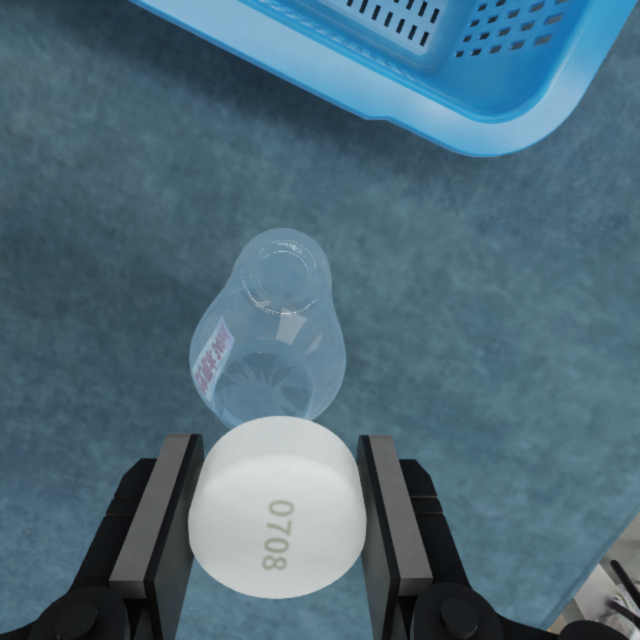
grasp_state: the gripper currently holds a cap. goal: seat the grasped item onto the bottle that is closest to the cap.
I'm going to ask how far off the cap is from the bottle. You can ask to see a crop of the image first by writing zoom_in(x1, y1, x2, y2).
zoom_in(70, 260, 450, 640)
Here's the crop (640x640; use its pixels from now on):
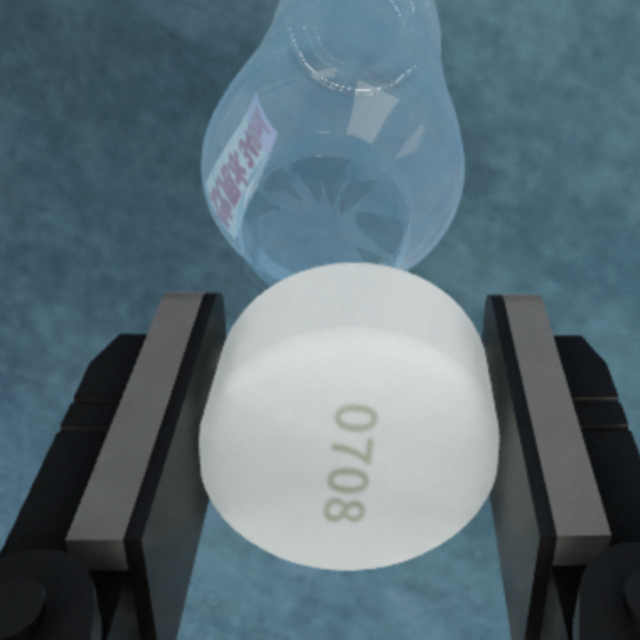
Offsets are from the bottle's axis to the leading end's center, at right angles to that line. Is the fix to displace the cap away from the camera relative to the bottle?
Yes
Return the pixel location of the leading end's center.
(354, 371)
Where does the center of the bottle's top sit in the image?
(320, 249)
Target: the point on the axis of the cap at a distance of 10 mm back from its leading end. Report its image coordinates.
(352, 425)
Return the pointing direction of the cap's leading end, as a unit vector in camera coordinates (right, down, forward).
[-0.04, -0.35, 0.94]
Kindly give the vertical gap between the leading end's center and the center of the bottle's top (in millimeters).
42
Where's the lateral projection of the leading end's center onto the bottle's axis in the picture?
(293, 404)
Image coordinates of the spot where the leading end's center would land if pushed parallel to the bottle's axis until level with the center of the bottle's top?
(365, 224)
